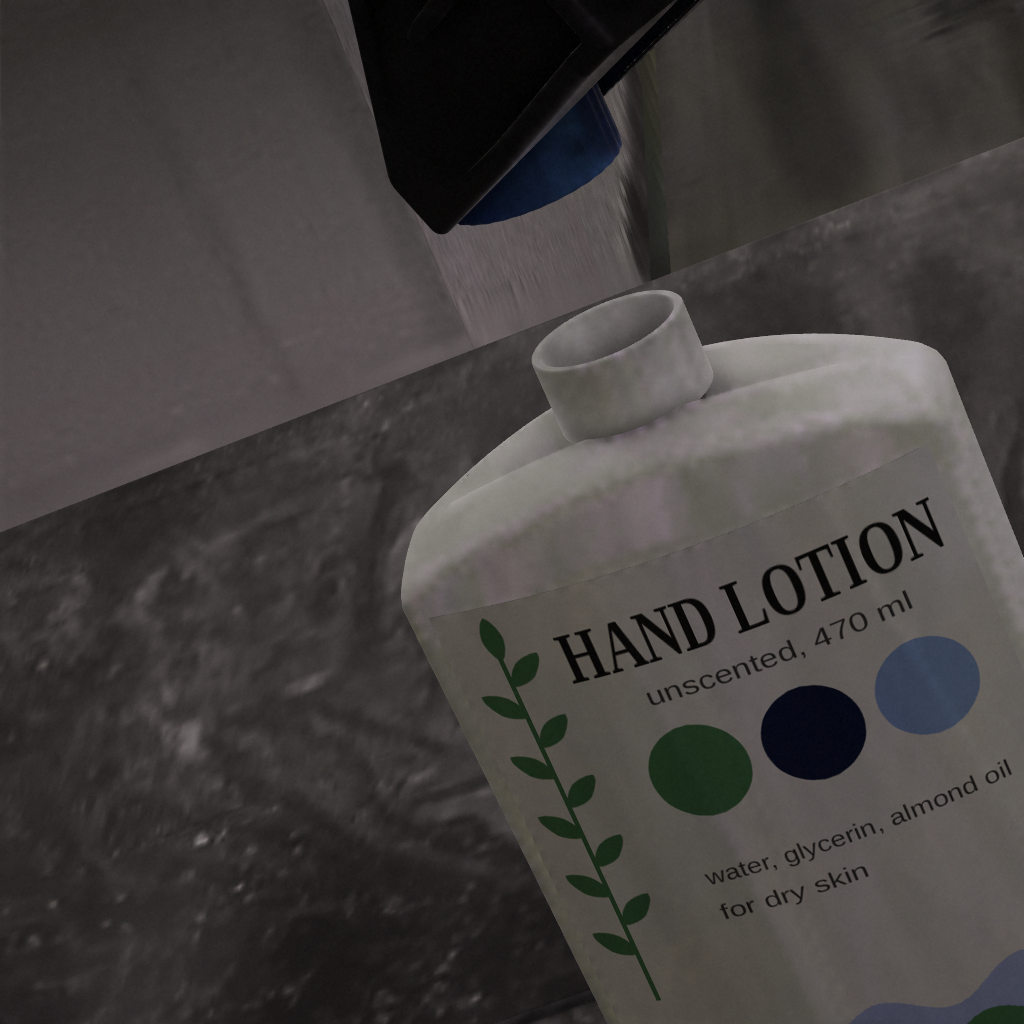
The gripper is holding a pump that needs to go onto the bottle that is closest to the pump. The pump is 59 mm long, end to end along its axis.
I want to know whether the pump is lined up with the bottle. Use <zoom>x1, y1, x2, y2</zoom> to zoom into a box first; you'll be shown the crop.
<zoom>420, 120, 840, 540</zoom>
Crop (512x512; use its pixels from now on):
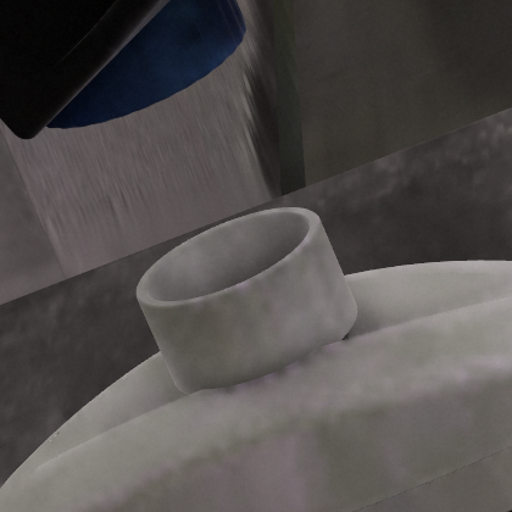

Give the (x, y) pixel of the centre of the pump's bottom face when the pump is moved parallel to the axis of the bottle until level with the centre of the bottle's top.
[227, 273]

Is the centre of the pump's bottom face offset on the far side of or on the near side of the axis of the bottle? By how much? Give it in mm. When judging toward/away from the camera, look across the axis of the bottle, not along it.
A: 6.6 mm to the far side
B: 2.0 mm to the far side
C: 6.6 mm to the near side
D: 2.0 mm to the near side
C

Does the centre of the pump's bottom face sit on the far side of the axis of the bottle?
No

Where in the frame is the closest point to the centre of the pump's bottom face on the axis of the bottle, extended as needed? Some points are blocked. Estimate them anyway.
[141, 57]

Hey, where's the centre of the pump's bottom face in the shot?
[140, 74]

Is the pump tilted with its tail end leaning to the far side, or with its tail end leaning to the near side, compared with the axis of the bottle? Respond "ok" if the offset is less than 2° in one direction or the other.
ok

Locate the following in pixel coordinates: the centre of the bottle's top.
[227, 255]

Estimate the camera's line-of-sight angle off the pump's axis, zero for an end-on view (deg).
73°

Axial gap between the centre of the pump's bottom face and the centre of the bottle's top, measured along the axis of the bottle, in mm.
29.7 mm
